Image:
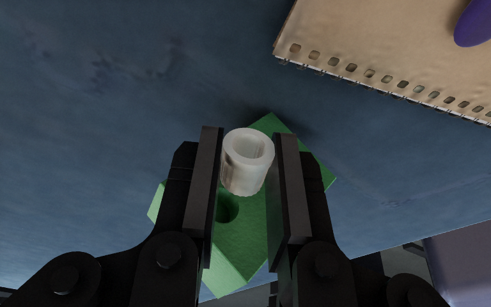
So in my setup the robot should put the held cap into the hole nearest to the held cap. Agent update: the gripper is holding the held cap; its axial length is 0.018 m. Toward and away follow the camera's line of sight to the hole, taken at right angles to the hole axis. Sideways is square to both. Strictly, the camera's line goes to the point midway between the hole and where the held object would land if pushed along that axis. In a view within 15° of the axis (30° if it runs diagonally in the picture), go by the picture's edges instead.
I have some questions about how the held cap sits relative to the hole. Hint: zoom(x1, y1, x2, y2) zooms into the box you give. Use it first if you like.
zoom(180, 130, 320, 270)
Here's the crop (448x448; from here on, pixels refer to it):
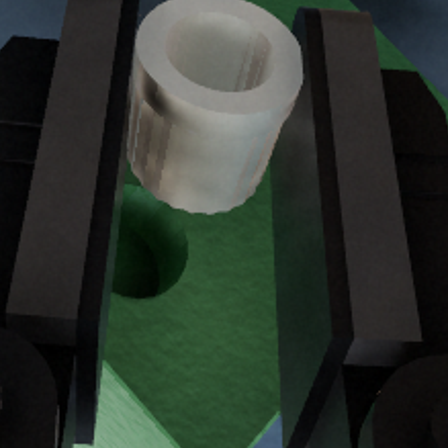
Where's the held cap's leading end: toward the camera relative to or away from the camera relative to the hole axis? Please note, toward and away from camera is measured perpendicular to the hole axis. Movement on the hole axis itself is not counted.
toward
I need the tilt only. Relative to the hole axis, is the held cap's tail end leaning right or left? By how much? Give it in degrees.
16.1° left
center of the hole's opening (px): (130, 239)
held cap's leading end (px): (193, 168)
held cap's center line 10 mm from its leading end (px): (209, 106)
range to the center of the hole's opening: 13.1 cm
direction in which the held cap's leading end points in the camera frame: [-0.17, 0.68, 0.71]
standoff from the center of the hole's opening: 28 mm
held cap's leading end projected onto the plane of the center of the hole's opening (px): (108, 268)
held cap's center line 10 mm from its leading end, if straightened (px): (232, 122)
